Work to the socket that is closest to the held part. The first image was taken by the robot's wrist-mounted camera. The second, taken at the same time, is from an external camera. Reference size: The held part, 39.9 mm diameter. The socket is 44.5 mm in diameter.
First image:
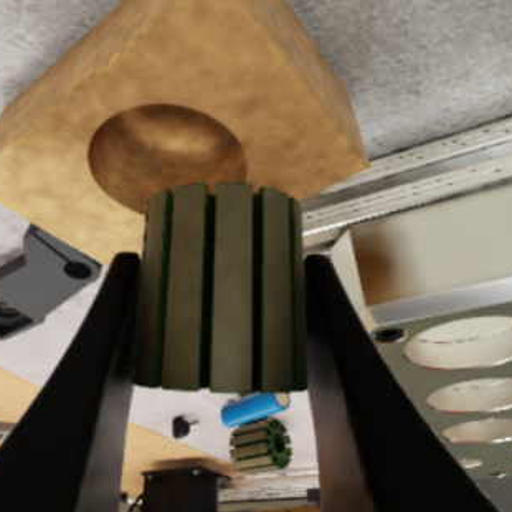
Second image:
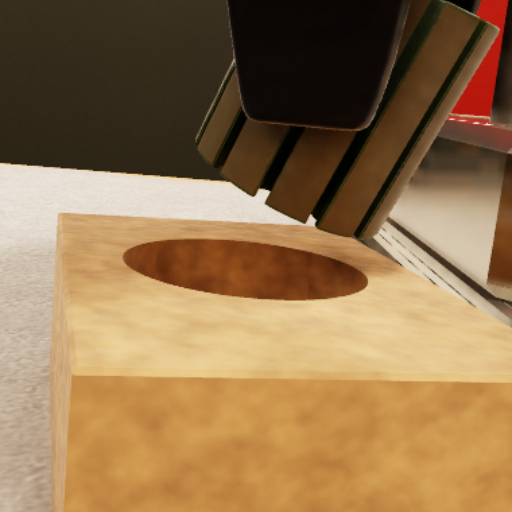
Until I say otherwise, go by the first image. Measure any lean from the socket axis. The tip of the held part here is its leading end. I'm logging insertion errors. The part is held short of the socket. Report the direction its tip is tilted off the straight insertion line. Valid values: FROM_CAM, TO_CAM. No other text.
TO_CAM
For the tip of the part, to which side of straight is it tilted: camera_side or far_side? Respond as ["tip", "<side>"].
["tip", "camera_side"]
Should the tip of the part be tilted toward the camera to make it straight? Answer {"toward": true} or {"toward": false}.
{"toward": false}
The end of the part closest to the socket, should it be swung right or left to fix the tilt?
It should be swung right.
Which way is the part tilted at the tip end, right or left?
Left
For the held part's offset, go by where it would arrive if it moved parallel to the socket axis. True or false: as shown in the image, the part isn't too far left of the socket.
True
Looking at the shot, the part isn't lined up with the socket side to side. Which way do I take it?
Left
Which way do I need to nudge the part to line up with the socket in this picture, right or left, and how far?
Left, 16 mm
